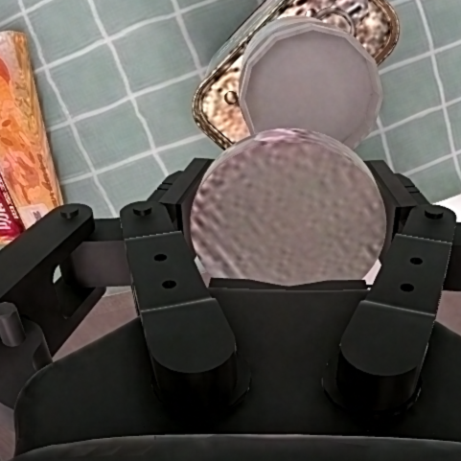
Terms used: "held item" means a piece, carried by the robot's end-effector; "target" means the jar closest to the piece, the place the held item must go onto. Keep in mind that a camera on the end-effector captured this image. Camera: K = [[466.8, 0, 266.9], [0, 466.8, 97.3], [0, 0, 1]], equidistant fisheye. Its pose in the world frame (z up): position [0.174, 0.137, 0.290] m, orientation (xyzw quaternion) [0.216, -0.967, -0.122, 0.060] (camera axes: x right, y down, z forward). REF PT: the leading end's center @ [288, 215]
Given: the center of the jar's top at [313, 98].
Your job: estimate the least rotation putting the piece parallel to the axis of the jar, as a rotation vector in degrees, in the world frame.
[2, -6, 0]
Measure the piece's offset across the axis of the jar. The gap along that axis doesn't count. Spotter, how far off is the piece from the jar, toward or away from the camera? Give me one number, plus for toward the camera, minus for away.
-22 mm
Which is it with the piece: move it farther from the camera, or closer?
Move it closer to the camera, 22 mm.
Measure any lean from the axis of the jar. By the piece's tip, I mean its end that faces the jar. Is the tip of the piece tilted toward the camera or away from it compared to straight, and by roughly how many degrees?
Away from the camera, 3°
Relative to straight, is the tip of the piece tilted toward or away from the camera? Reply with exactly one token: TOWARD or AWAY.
AWAY
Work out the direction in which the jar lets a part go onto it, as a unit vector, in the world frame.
[0.00, 0.00, -1.00]
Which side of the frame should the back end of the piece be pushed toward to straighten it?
Right
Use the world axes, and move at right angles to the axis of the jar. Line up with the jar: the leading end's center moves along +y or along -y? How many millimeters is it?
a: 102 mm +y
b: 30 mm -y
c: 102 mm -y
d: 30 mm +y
b
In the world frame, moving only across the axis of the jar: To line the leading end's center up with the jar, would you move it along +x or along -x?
+x
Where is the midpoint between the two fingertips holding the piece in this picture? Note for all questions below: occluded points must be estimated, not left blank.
[288, 188]
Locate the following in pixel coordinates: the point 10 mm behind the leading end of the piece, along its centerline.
[288, 233]
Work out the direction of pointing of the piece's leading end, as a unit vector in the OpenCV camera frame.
[0.04, -0.25, 0.97]
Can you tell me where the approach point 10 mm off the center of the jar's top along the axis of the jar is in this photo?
[318, 107]
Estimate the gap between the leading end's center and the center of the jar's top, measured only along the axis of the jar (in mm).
29
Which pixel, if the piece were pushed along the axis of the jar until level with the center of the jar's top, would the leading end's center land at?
[279, 175]
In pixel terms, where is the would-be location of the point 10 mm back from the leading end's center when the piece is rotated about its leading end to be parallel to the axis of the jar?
[291, 233]
